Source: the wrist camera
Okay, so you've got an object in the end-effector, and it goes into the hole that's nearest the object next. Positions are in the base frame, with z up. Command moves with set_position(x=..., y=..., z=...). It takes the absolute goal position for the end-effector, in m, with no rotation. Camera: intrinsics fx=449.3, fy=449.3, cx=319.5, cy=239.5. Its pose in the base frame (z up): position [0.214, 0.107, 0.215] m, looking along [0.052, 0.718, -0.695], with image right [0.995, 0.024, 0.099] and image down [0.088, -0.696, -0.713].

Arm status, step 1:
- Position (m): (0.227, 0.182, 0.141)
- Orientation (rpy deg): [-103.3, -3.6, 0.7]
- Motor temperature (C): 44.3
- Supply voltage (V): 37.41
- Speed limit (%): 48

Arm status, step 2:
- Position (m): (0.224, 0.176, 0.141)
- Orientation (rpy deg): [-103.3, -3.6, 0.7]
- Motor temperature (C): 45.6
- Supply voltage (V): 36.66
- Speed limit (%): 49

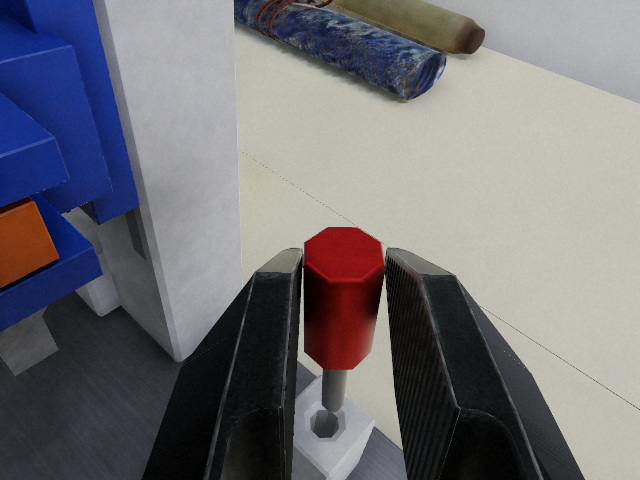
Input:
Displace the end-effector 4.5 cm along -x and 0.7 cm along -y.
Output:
set_position(x=0.179, y=0.169, z=0.141)
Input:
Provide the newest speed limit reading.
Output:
49%
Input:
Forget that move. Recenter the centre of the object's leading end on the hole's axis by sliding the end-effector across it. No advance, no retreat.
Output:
set_position(x=0.224, y=0.180, z=0.141)
